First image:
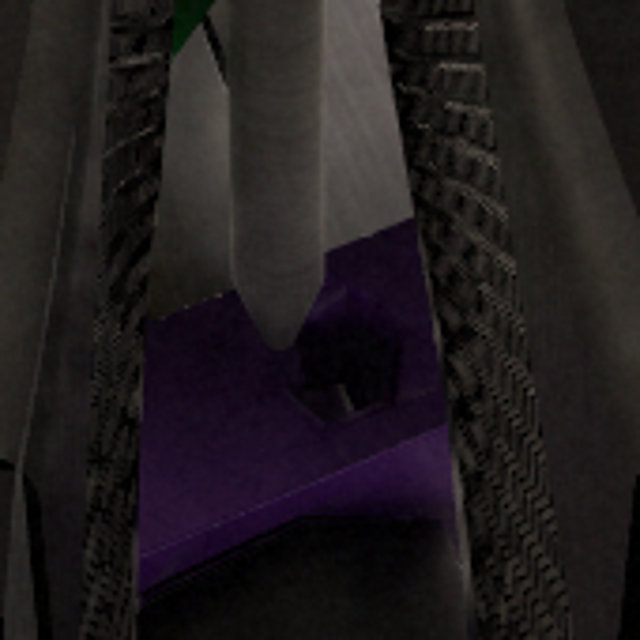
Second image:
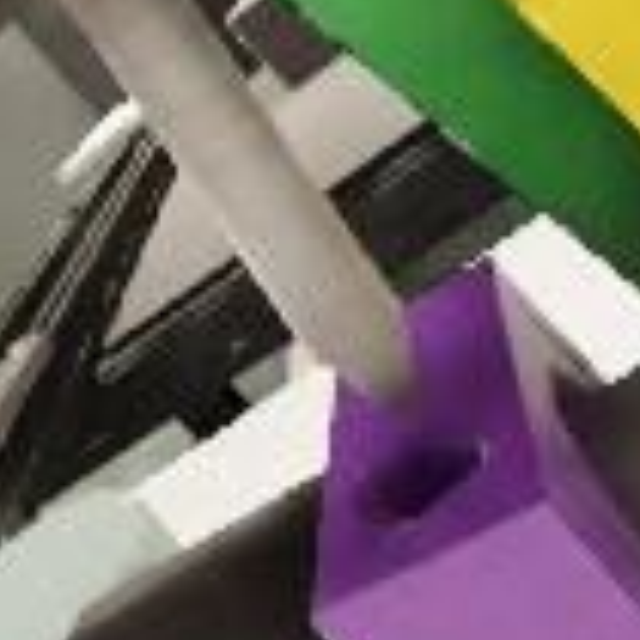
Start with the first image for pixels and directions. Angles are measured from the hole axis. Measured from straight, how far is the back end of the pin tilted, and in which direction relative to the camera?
11°, away from the camera

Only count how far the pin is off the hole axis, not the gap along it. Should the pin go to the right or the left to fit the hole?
It should go to the right.

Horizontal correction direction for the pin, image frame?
right

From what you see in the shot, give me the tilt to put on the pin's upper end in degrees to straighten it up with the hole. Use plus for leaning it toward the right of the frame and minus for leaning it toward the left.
-10°

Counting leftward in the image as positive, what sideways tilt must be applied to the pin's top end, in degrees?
10°

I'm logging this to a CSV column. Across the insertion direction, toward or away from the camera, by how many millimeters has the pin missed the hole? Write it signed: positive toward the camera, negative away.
-1.0
